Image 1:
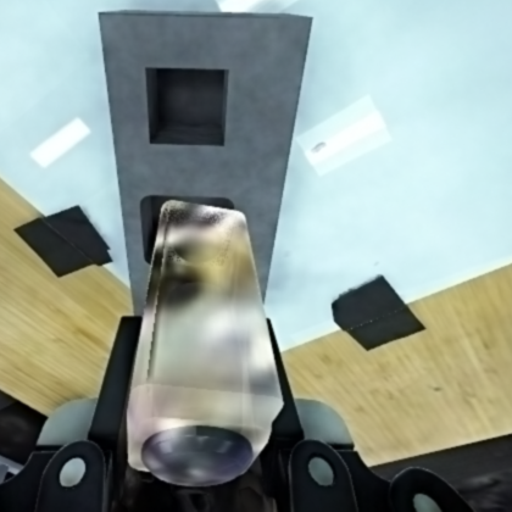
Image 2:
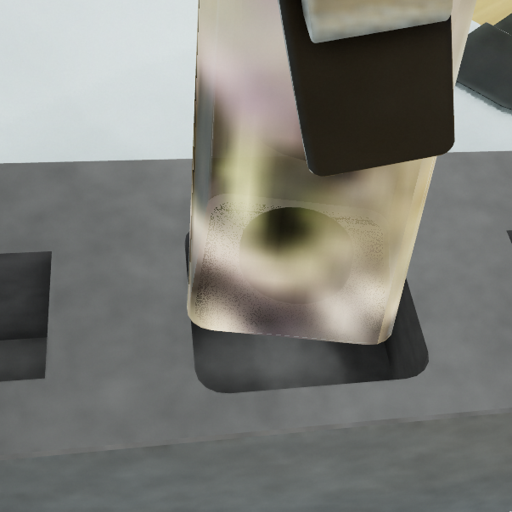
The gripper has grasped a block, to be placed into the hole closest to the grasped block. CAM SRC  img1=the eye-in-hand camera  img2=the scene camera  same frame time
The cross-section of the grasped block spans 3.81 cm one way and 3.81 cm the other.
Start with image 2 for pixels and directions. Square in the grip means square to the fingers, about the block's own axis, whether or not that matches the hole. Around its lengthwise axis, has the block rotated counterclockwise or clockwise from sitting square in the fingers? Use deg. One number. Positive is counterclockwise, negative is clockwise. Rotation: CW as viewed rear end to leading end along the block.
-10
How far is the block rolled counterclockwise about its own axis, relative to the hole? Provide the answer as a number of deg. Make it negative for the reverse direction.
-11
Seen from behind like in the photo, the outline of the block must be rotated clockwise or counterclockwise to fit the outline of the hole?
counterclockwise
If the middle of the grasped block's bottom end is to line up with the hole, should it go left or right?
Right
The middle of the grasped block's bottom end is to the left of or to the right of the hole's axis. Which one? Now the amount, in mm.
Left, 2 mm
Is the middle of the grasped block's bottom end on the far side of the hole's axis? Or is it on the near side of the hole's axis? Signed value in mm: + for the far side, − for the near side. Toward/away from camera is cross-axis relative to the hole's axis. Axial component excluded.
5
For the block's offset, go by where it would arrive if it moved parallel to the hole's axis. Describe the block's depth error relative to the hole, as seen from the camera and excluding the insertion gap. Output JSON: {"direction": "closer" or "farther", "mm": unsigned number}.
{"direction": "farther", "mm": 5}
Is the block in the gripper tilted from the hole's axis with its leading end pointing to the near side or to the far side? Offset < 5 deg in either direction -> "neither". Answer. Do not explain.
neither
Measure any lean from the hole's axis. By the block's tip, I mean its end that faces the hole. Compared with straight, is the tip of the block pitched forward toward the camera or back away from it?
The tip is pitched forward toward the camera.
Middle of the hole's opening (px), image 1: (186, 233)
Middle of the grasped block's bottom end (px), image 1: (197, 236)
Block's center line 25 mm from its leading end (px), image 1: (197, 279)
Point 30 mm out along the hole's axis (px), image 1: (182, 284)
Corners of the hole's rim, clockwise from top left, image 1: (138, 194), (235, 197), (229, 268), (144, 265)
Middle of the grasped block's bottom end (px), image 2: (294, 267)
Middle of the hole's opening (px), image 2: (302, 295)
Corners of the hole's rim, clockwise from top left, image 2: (183, 223), (387, 214), (435, 376), (197, 396)
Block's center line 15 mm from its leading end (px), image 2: (302, 210)
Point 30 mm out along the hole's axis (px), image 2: (316, 180)
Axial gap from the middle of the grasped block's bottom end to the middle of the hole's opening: 2 mm
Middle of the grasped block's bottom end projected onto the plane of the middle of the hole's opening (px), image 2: (293, 276)
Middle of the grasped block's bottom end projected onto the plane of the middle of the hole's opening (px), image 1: (197, 232)
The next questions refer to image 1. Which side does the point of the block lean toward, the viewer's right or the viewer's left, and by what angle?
The viewer's left, 2°
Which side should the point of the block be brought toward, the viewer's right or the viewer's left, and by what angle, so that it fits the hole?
The viewer's right, 2°
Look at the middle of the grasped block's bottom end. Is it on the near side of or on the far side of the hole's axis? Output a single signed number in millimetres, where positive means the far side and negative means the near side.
-1
